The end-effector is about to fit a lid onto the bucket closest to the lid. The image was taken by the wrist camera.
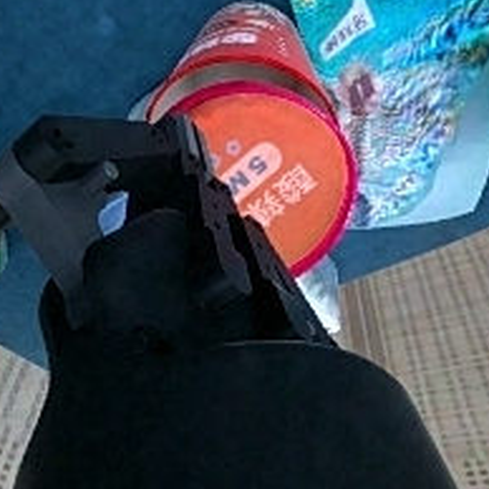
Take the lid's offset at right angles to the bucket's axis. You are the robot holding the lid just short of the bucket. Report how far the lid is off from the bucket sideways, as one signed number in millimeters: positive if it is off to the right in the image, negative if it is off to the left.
+3.1 mm
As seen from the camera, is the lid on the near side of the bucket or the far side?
far
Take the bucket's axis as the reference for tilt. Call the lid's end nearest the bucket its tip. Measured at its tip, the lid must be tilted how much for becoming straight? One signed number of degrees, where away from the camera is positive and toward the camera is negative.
-11.3°
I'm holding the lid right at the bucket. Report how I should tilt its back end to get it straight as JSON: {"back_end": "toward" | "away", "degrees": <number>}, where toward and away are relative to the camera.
{"back_end": "away", "degrees": 11.3}
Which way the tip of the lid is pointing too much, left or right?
It points too much to the left.
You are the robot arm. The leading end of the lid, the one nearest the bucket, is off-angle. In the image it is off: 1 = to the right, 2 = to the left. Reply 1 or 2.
2
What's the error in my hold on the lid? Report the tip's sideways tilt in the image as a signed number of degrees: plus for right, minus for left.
-19.4°
